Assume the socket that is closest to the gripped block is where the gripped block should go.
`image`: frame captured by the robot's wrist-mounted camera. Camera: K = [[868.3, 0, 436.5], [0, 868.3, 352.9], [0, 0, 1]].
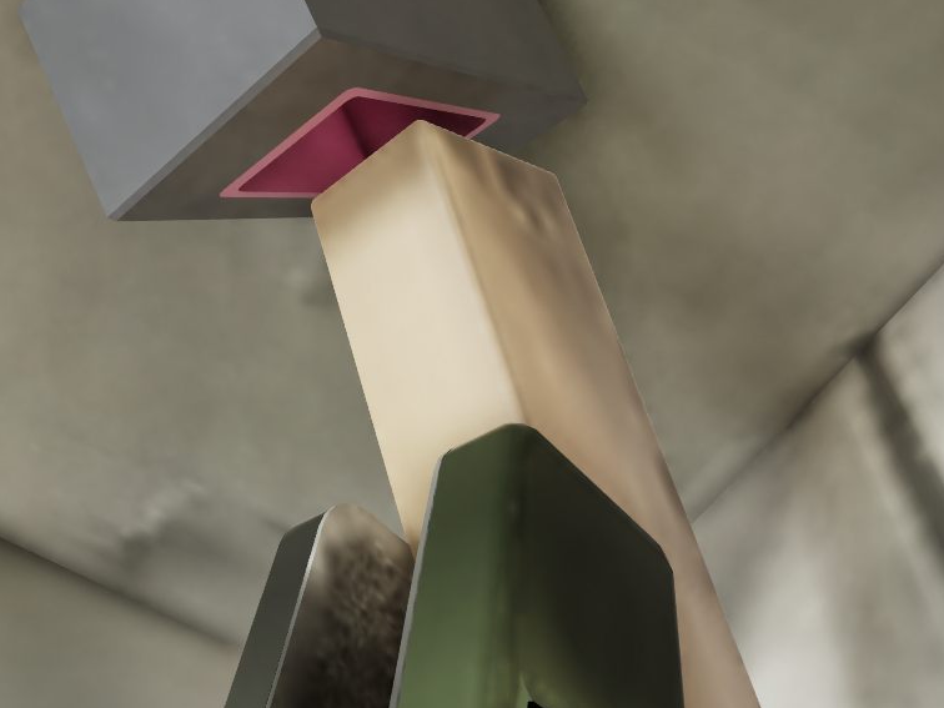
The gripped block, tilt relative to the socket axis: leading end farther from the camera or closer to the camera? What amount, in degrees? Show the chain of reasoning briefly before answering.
If it were straight, the gripped block would be seen about 74° from end-on
It's seen about 63° from end-on
Its rear end leans 74 - 63 = 11° closer to the camera, so its leading end points farther from the camera
So: farther, 11°

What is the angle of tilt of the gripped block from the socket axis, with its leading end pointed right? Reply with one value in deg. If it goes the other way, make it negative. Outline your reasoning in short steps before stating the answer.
Leading end at (438, 185)
20 mm back along its center line: (501, 357)
If it were straight, that would be at (520, 356)
The difference has a component of 18.8 px left
At about 9.95 px/mm, that's 18.8 / 9.95 = 1.9 mm
Its rear end leans asin(1.9 / 20) = 5° that way, so its leading end points right
So: 5

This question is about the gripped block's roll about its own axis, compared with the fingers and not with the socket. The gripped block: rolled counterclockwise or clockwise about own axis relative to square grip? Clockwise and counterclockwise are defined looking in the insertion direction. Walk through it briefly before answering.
Across its leading end, its midline runs from (387, 222) to (494, 145)
Square in the fingers, that would run from (386, 221) to (495, 145)
So it's rolled about 2° counterclockwise
So: counterclockwise
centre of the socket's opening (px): (371, 152)
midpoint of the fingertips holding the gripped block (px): (476, 536)
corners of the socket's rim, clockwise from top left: (234, 191), (352, 95), (489, 119), (384, 193)
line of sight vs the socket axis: 70°
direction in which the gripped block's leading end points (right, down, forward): [-0.31, -0.91, 0.29]
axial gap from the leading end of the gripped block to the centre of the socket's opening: 6.7 mm
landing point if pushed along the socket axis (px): (412, 129)
